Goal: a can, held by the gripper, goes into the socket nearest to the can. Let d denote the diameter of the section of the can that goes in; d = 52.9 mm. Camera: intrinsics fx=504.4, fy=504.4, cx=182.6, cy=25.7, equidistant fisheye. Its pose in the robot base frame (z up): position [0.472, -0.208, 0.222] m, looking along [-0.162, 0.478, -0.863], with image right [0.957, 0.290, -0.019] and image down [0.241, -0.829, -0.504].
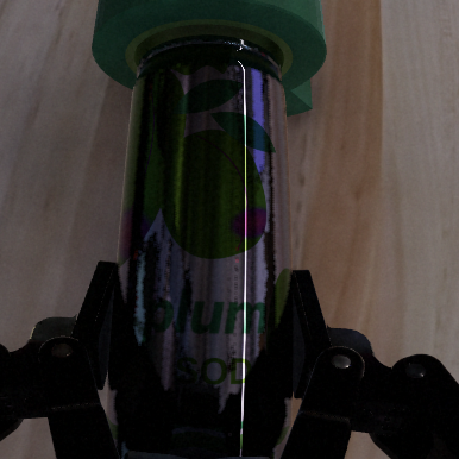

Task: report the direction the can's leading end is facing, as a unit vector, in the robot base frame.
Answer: [-0.25, 0.96, -0.08]
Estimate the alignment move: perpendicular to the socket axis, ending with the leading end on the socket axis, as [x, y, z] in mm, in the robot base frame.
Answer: [-0.1, 0.0, -0.1]
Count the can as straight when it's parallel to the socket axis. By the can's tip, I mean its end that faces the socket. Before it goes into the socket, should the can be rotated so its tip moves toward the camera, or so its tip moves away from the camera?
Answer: It should be rotated so its tip moves toward the camera.
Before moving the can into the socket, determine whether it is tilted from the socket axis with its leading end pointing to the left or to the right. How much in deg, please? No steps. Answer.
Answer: 0°
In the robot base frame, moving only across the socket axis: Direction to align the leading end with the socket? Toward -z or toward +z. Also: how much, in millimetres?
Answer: 0 mm
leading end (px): (209, 74)
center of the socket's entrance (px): (208, 62)
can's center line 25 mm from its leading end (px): (207, 139)
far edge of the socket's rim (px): (208, 91)
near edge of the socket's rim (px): (209, 24)
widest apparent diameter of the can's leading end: 144 px
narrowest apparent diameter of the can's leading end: 72 px
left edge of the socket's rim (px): (134, 60)
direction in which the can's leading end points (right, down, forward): [0.04, -0.82, 0.57]
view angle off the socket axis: 64°
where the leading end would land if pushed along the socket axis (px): (209, 62)
